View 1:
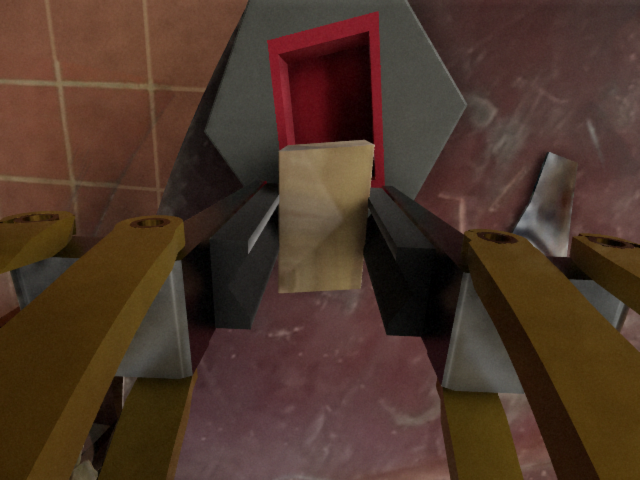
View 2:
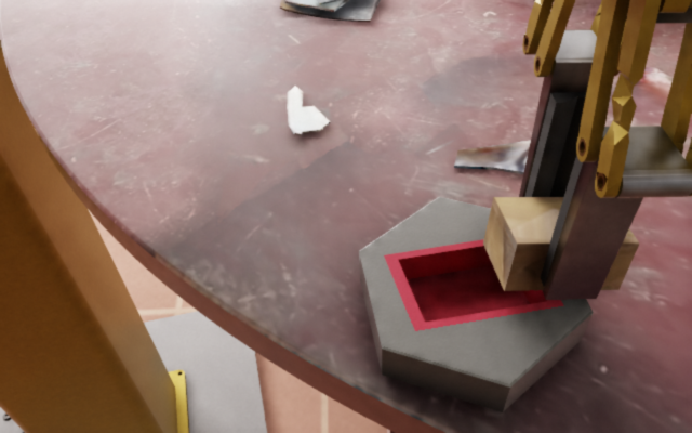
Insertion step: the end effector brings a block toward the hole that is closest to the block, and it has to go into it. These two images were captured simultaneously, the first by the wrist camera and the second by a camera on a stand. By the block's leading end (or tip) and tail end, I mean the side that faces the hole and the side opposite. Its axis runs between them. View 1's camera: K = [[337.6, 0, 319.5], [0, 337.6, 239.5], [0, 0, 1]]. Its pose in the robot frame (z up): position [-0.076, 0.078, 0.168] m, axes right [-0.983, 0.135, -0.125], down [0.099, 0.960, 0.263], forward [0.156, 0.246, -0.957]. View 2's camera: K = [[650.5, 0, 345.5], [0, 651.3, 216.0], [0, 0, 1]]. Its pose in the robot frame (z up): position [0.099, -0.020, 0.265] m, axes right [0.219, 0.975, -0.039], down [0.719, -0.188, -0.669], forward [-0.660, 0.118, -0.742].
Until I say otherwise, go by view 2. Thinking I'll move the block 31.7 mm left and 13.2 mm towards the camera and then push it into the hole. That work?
Not yet. Tilt the block's tail end 7.5° towards the camera, pivoting on its leading end. Turn it 7.7° counterclockwise, as seen from its tail end. Then make that move, and guide it straight in.
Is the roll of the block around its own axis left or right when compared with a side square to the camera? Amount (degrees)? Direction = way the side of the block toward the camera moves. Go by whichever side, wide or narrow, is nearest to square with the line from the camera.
Right, 27.1°
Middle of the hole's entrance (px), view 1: (328, 118)
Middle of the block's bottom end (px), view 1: (323, 204)
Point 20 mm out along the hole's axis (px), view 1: (322, 114)
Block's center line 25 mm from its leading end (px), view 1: (322, 222)
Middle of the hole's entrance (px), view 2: (470, 279)
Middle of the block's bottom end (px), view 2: (548, 266)
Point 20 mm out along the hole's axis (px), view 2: (475, 252)
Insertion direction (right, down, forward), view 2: [0.04, 0.67, 0.74]
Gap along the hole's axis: 6.5 mm
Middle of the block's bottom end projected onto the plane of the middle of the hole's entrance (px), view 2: (545, 275)
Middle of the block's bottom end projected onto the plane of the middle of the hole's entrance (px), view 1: (324, 202)
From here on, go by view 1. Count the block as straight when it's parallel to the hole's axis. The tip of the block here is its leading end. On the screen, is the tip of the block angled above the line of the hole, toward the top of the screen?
Yes
